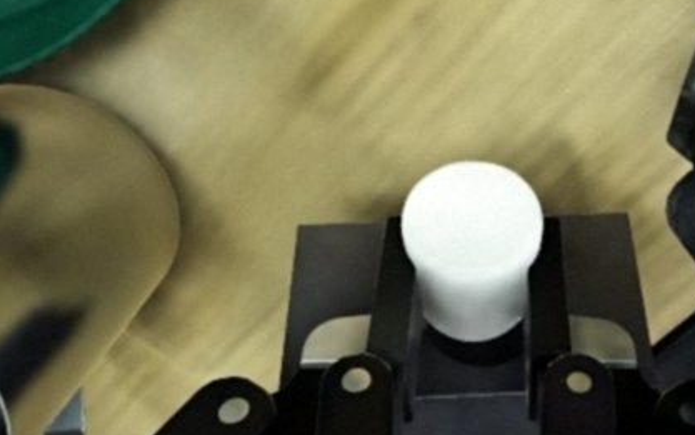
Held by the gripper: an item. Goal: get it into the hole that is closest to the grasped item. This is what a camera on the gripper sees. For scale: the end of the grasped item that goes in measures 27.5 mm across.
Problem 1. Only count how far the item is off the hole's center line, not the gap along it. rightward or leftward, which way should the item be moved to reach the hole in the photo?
rightward
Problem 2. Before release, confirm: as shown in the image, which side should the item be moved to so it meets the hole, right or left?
Right
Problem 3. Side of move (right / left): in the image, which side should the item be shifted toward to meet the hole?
Right
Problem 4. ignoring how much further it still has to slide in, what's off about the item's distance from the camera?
it's too far
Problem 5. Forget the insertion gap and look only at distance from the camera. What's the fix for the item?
Move it toward the camera.
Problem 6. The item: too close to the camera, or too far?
Too far
